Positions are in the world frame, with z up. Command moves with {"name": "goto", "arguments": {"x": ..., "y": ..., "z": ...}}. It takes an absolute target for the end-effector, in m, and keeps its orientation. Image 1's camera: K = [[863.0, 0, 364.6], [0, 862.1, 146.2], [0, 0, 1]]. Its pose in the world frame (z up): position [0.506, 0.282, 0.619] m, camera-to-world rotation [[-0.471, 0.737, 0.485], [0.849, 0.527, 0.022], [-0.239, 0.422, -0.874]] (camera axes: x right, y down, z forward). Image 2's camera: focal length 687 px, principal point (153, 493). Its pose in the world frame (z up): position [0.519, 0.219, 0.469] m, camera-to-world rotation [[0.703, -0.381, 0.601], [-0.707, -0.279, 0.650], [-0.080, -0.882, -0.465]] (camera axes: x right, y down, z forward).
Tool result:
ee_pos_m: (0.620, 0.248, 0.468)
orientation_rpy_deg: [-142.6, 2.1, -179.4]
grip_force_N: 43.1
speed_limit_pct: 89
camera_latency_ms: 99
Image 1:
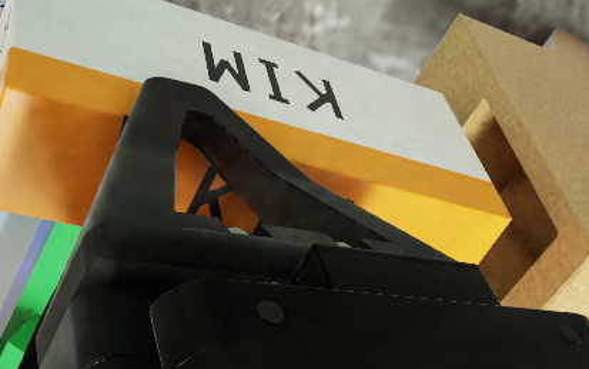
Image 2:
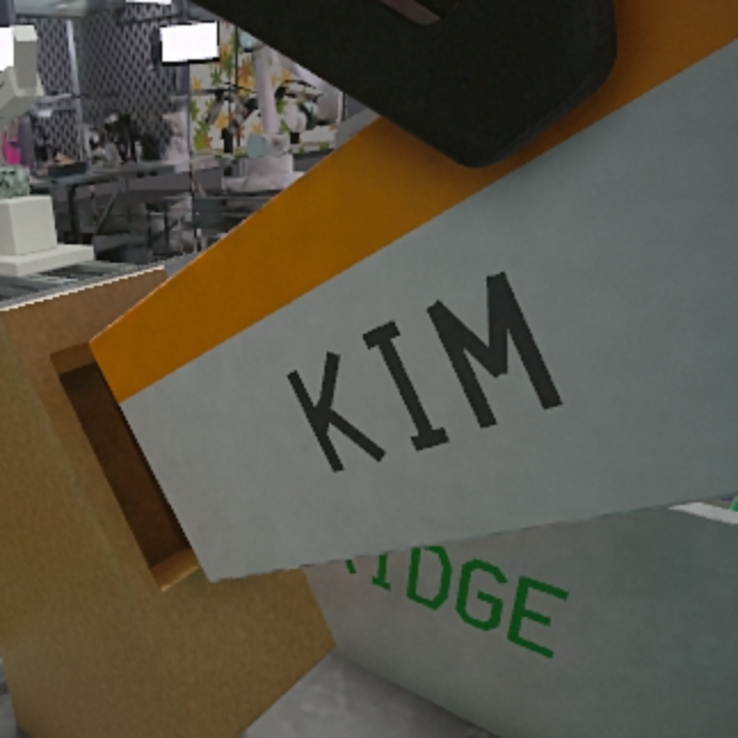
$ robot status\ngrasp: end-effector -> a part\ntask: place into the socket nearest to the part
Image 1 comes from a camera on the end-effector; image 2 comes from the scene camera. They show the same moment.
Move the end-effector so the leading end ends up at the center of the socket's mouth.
{"name": "goto", "arguments": {"x": 0.619, "y": 0.259, "z": 0.463}}
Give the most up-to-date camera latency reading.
99 ms
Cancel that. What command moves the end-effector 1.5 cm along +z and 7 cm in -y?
{"name": "goto", "arguments": {"x": 0.620, "y": 0.178, "z": 0.483}}
